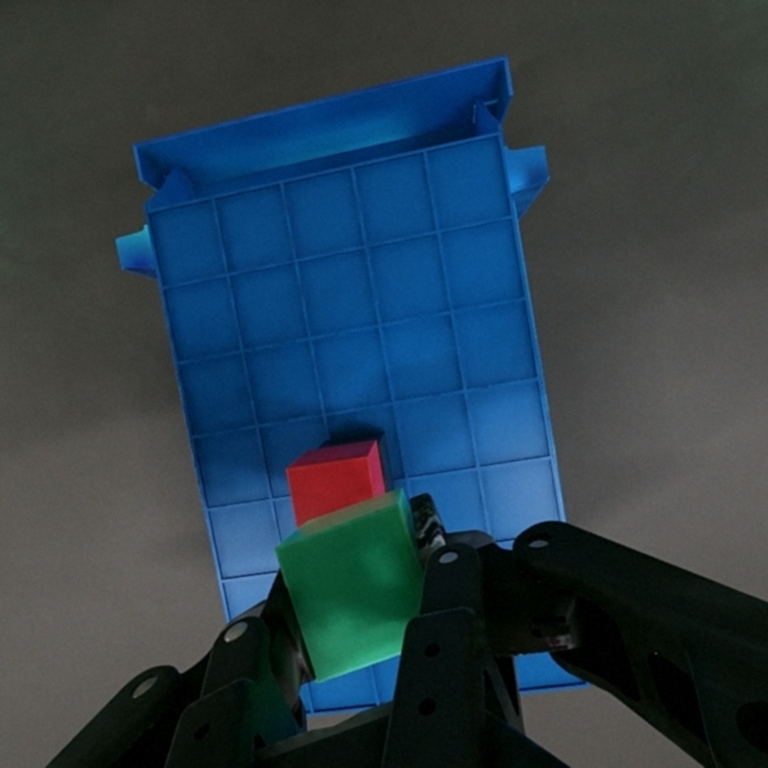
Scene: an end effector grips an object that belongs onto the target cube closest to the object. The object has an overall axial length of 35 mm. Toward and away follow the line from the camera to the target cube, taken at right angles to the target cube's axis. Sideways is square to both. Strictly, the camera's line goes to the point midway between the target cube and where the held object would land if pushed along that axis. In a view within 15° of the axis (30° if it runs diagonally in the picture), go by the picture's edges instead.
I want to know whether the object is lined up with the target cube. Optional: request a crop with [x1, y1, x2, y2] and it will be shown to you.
[200, 320, 560, 680]
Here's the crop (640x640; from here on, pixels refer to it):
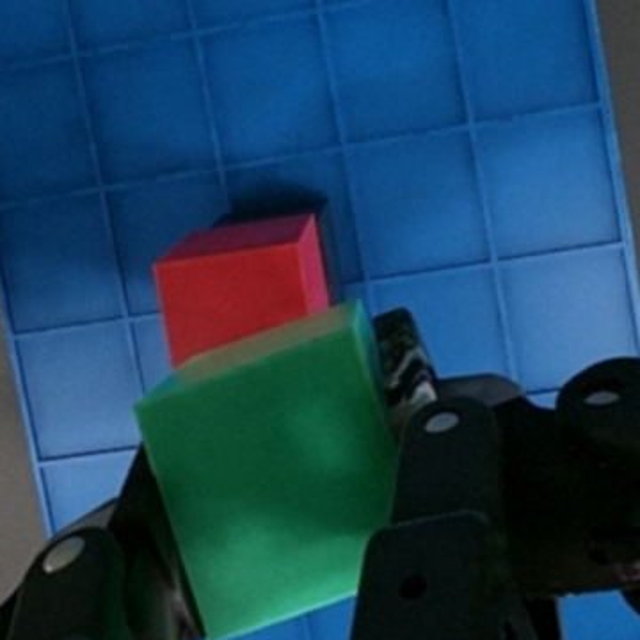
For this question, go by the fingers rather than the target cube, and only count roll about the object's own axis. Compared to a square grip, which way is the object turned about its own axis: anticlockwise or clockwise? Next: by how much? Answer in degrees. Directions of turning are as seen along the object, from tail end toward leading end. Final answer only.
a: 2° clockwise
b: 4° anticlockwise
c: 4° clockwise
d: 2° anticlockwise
a
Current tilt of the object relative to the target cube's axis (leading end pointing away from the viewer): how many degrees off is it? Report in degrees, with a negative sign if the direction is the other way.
10
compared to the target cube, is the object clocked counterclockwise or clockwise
counterclockwise
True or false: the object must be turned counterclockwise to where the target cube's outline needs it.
False
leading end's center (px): (304, 416)
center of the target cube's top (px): (237, 326)
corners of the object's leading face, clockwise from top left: (189, 357), (359, 296), (424, 478), (247, 540)
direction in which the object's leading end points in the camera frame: [0.07, 0.12, 0.99]
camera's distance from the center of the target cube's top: 18.4 cm
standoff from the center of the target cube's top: 0.032 m
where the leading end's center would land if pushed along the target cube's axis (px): (319, 353)
